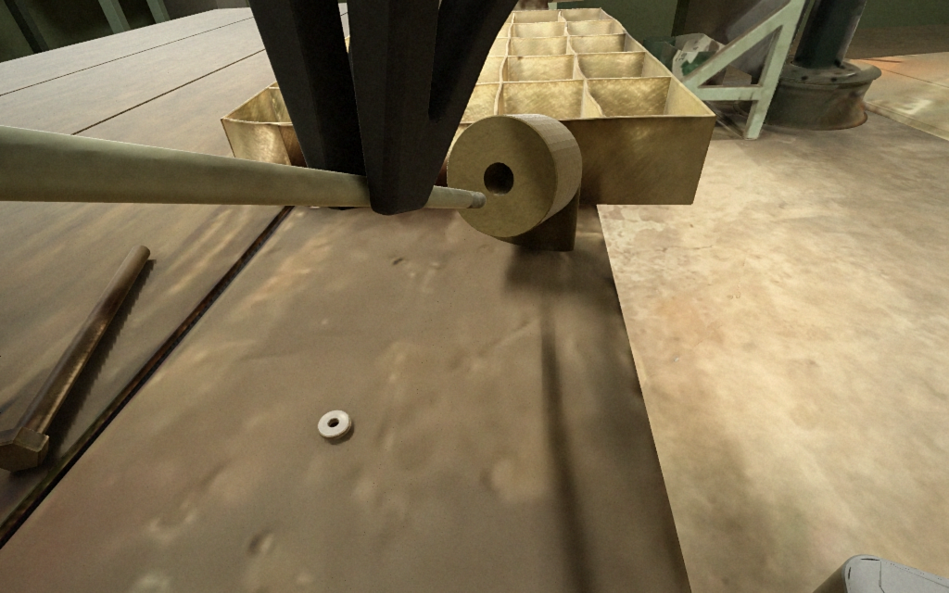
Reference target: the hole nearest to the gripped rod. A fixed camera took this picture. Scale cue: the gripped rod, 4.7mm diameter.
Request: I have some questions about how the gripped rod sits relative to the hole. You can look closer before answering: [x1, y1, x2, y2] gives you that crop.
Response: [440, 140, 550, 250]
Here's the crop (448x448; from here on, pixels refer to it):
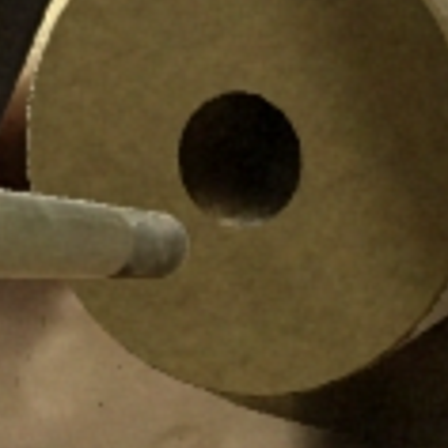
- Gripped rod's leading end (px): (165, 246)
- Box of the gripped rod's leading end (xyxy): [136, 215, 194, 276]
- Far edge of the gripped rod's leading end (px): (138, 255)
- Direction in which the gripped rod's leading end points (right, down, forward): [0.28, -0.18, 0.94]
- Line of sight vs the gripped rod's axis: 15.8 degrees
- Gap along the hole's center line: 13.0 mm
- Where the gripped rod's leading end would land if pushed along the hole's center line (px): (235, 219)
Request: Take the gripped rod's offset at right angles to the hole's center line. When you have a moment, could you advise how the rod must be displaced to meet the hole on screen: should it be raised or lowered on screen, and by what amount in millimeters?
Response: Raised, 4.1 mm
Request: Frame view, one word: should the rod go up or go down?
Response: up
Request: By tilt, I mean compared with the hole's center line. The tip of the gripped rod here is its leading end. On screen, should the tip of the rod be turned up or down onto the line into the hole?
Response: up
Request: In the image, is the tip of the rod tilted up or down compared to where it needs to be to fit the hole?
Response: down
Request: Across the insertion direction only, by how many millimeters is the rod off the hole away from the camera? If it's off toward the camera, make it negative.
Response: +1.8 mm
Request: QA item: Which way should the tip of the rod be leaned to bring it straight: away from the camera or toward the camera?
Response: The tip should be leaned 12.0° toward the camera.
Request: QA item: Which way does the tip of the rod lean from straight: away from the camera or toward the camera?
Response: The tip leans 12.0° away from the camera.
